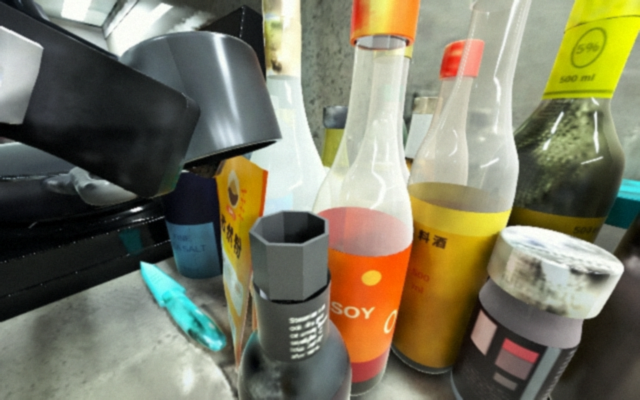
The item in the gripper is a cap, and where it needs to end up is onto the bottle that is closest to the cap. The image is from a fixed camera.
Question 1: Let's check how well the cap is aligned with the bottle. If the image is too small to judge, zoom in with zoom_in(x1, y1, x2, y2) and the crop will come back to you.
zoom_in(0, 0, 390, 390)
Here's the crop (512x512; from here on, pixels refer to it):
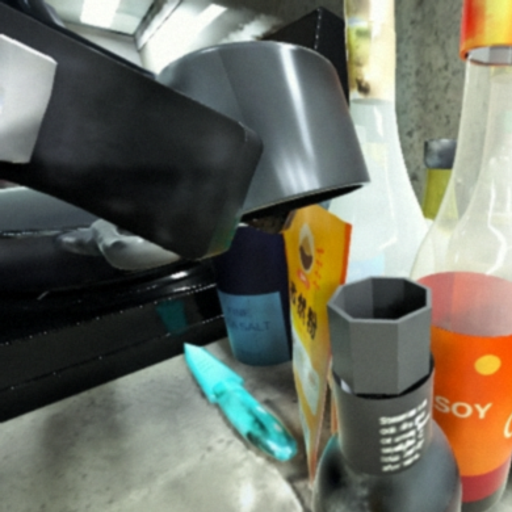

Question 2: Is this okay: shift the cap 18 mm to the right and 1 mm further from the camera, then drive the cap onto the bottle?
No. Tilt the cap's rear end 15° to the right and 12° nearer to the camera, pivoting on its leading end. Then make that move, and push it straight on.
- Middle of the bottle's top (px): [382, 295]
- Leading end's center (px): [297, 205]
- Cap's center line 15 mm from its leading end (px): [271, 134]
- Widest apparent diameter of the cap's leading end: 168 px
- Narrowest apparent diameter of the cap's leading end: 12 px
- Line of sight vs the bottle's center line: 63°
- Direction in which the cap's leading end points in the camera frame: [0.27, 0.94, 0.22]
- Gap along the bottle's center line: 25 mm
